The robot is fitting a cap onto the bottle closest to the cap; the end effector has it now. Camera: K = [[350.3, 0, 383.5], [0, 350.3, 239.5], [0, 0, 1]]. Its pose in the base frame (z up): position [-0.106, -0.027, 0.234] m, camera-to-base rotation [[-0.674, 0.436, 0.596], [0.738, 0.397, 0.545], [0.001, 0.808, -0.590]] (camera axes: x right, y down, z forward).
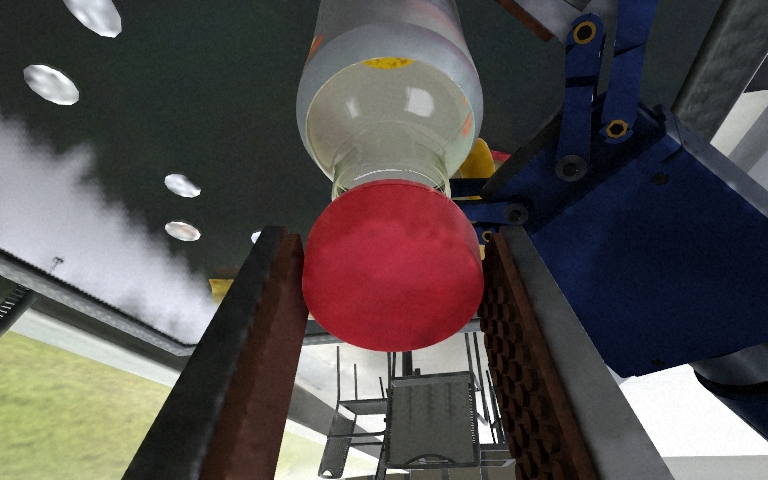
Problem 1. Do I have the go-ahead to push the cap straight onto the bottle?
No. Swing the cap's back end 18 degrees to the far side, pivoting on its leading end. Then guide it straight on.

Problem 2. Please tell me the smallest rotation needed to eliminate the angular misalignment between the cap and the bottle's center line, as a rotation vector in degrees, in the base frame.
[-12, 13, 0]

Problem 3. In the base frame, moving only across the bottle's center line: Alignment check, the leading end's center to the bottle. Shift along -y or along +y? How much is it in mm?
0.2 mm -y

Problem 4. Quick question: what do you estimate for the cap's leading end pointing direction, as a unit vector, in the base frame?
[0.22, 0.21, -0.95]

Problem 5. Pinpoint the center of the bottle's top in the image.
(391, 210)

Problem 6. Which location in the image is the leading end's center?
(391, 245)

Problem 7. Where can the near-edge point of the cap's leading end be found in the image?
(390, 175)

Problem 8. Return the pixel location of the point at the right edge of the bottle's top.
(448, 209)

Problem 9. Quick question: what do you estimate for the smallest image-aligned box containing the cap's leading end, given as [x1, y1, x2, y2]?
[315, 175, 469, 299]

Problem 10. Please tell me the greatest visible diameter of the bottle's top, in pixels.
114

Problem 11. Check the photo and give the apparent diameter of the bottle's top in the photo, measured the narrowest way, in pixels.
75

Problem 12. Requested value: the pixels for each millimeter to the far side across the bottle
2.5

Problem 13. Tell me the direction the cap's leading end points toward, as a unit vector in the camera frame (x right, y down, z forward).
[0.01, -0.59, 0.81]

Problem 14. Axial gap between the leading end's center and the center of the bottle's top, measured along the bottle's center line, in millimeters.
11.0 mm

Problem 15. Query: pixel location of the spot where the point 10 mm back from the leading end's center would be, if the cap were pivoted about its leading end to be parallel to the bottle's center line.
(392, 281)

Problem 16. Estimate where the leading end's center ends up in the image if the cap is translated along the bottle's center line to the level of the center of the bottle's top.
(391, 211)

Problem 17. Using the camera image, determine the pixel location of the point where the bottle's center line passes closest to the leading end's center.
(391, 245)
